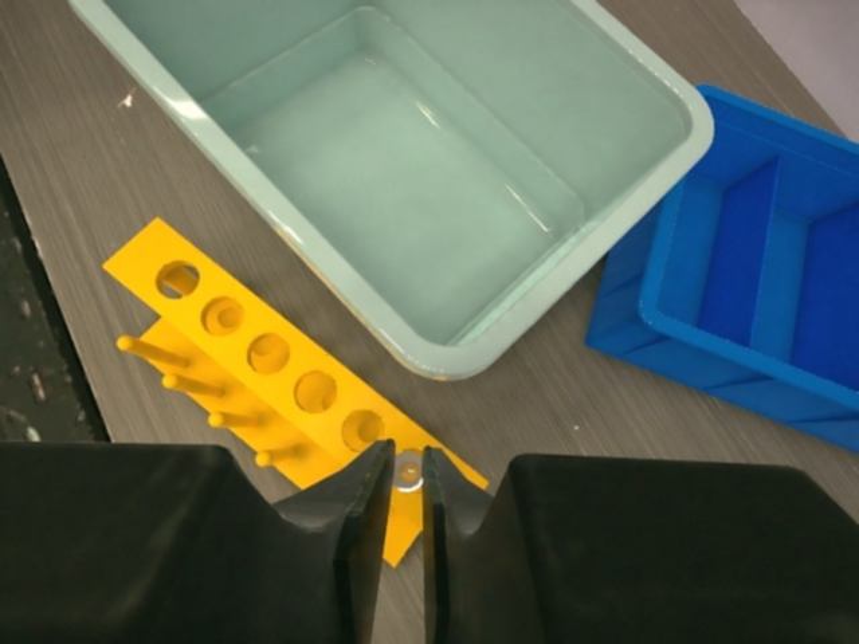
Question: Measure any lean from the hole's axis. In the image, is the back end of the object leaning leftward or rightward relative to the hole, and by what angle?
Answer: Leftward, 4°
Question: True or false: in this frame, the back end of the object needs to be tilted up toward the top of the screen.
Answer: False
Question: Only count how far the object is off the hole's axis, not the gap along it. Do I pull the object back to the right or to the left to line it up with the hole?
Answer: right
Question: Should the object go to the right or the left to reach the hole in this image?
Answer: The right
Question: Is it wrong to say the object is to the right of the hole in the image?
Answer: Yes
